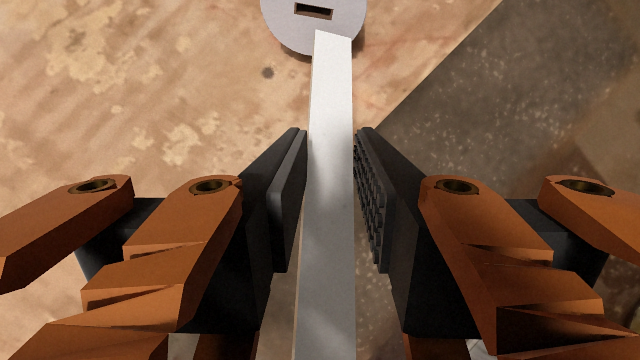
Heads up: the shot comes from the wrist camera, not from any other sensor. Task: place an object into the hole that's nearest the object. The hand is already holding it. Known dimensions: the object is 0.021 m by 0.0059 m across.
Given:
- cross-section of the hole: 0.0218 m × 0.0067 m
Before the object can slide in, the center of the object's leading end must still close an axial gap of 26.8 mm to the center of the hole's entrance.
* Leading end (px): [332, 38]
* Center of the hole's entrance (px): [313, 11]
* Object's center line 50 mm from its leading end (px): [330, 108]
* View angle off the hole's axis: 33 degrees
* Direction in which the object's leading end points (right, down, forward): [0.04, -0.92, 0.40]
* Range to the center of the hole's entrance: 19.4 cm
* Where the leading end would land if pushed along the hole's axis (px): [333, 8]

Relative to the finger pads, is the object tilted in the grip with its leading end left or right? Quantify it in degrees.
Right, 1 degree

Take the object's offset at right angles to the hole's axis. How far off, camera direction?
2.7 mm too close to the camera.

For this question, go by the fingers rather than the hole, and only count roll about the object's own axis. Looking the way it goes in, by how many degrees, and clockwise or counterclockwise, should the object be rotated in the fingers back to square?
It should be rotated 16° counterclockwise back to square.

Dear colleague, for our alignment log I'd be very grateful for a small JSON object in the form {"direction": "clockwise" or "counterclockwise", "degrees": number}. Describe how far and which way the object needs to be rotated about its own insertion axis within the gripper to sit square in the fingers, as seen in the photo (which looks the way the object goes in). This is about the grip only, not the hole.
{"direction": "counterclockwise", "degrees": 16}

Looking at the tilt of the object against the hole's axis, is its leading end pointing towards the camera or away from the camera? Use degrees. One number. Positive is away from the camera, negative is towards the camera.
-1

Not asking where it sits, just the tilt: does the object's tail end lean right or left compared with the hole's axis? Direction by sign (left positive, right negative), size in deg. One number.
-1

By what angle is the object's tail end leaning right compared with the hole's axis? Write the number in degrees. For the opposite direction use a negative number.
1

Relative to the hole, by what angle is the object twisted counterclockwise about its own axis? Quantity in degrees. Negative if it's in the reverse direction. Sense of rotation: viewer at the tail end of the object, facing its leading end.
-5

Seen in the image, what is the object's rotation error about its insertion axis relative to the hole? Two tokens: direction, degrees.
clockwise 5
